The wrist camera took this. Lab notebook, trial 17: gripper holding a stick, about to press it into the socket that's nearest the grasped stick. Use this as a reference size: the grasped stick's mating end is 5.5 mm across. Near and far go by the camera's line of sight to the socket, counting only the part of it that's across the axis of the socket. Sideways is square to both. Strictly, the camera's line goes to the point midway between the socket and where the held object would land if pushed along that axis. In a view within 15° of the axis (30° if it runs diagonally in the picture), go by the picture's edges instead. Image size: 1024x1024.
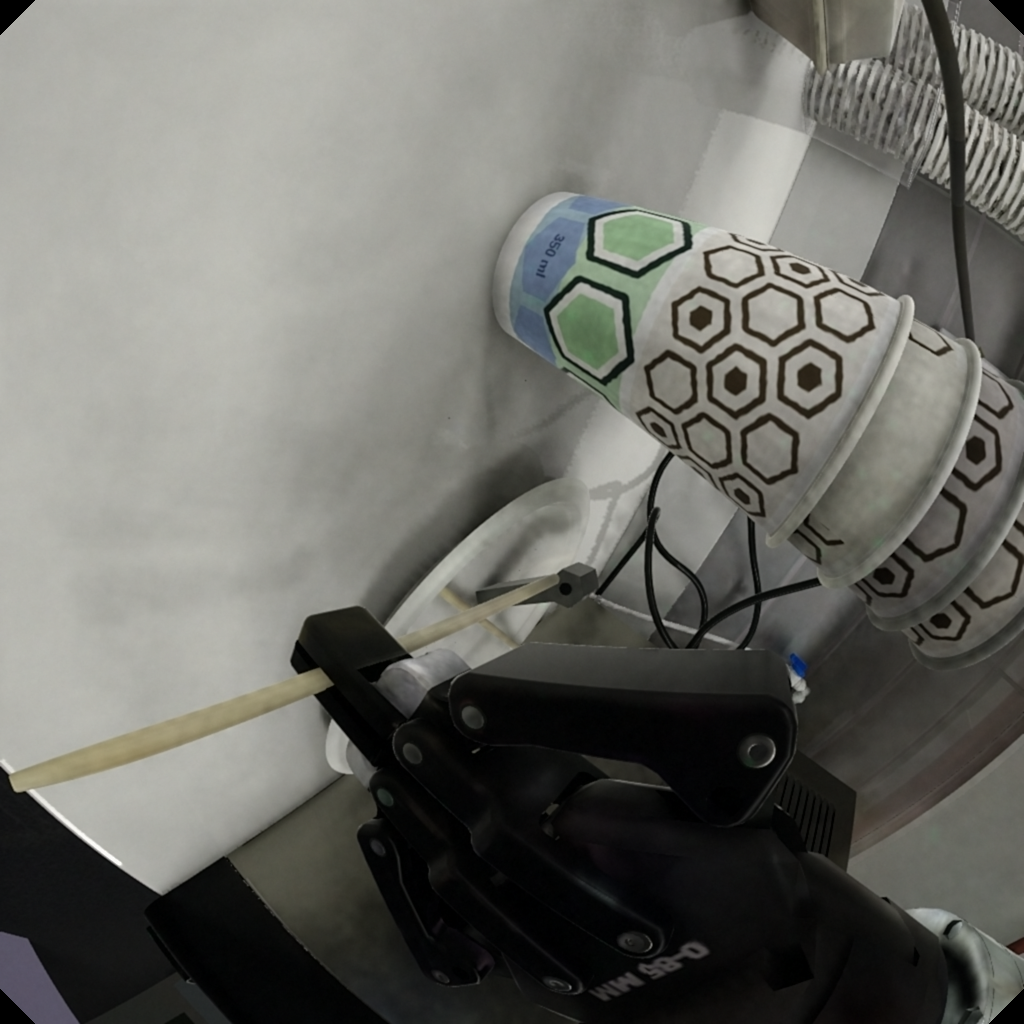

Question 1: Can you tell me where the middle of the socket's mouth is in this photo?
[565, 589]

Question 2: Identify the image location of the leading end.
[554, 578]

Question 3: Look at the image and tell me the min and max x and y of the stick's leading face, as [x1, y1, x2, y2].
[549, 573, 559, 584]

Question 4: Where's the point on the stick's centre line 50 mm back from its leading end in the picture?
[507, 600]

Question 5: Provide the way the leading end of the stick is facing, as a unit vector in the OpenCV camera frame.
[0.46, -0.05, 0.89]

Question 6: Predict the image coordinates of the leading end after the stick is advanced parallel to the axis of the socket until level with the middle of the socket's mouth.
[574, 570]

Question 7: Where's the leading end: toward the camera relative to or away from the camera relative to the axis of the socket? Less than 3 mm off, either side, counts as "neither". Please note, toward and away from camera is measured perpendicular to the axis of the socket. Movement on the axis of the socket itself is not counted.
Toward

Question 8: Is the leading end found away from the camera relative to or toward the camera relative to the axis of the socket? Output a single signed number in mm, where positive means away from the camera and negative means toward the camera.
-9.4

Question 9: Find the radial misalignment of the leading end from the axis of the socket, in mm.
11.9 mm
